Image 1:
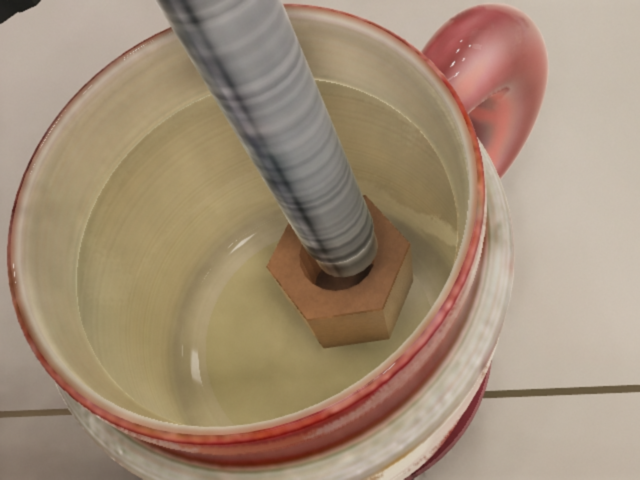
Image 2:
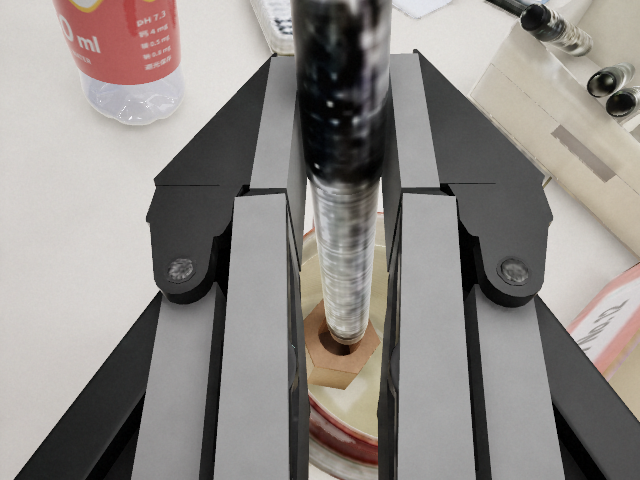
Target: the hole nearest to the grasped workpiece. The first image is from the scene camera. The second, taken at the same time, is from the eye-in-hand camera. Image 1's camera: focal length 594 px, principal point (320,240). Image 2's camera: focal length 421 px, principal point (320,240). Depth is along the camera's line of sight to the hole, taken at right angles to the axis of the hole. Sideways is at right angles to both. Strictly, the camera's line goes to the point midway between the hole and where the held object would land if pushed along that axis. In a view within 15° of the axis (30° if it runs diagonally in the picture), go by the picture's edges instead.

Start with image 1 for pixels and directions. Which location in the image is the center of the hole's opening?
(337,254)
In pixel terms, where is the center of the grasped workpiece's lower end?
(348,253)
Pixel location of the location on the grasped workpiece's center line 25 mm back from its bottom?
(317,192)
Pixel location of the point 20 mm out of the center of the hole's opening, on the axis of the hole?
(324,218)
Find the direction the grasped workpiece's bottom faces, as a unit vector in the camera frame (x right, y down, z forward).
[0.31, 0.56, 0.77]
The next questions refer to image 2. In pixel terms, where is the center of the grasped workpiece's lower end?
(347,328)
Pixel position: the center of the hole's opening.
(340,333)
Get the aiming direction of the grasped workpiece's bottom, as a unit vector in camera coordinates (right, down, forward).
[0.06, 0.56, 0.83]
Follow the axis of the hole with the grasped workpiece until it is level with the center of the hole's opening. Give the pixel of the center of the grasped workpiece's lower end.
(346,330)
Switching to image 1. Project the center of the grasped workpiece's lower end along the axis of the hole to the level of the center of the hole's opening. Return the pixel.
(349,256)
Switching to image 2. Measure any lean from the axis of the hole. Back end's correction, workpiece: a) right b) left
a
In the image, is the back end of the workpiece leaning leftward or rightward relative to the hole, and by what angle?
Leftward, 11.6°
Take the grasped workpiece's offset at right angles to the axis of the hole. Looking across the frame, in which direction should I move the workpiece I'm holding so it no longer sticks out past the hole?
To the left.
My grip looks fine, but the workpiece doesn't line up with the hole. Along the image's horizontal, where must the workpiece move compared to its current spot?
To the left of it.
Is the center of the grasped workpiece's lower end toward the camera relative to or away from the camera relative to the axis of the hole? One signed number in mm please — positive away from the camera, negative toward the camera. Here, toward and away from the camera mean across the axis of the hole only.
3.0
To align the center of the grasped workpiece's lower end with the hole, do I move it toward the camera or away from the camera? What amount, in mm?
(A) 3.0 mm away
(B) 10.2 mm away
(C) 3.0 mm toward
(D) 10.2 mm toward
C
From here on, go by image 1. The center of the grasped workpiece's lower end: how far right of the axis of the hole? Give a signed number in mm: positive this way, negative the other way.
2.9
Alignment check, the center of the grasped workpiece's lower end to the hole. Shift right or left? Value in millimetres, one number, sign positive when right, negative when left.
-2.9
